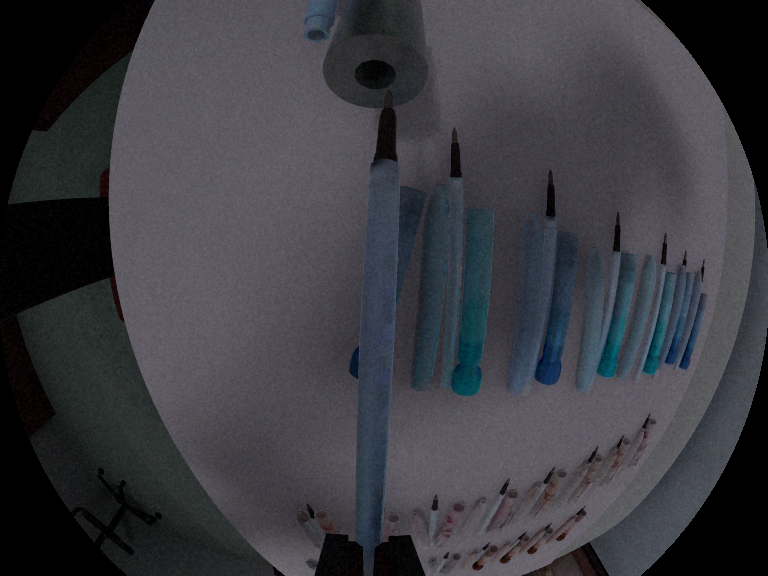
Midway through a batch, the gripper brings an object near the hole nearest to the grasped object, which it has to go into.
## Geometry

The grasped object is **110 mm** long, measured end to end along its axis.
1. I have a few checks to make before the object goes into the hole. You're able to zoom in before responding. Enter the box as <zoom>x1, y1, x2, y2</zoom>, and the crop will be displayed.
<zoom>290, 10, 460, 180</zoom>
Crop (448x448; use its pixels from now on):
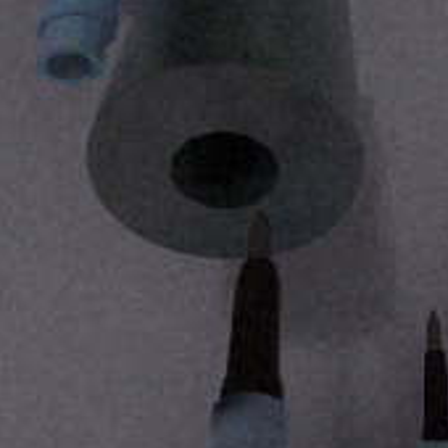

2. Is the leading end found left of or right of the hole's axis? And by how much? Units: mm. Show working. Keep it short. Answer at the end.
Leading end at [261, 212], hole at [224, 172]
Gap along the axis ≈ 3.1 mm
Pushed straight in, it lands at [263, 190]
Its miss has a component of 40.7 px right
Scale that way ≈ 11.99 px/mm
Offset = 40.7 / 11.99 = 3.4 mm
So: right, 3.4 mm

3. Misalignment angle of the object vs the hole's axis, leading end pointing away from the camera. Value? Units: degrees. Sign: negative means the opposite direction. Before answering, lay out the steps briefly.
If it were straight, the object would be seen about 41° from end-on
It's seen about 42° from end-on
Its tail end leans 42 - 41 = 1° away from the camera, so its leading end points towards the camera
So: -1

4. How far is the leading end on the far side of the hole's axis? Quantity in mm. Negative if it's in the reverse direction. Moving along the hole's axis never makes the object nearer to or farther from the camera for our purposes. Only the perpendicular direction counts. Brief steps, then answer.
Leading end at [261, 212], hole at [224, 172]
Gap along the axis ≈ 3.1 mm
Pushed straight in, it lands at [263, 190]
Its miss has a component of 15.8 px away from the camera
Scale that way ≈ 8.41 px/mm
Offset = 15.8 / 8.41 = 1.9 mm
So: 1.9
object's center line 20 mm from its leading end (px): [251, 401]
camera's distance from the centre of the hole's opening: 6.4 cm
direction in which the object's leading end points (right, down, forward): [0.05, -0.99, 0.10]
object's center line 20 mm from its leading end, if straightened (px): [250, 400]
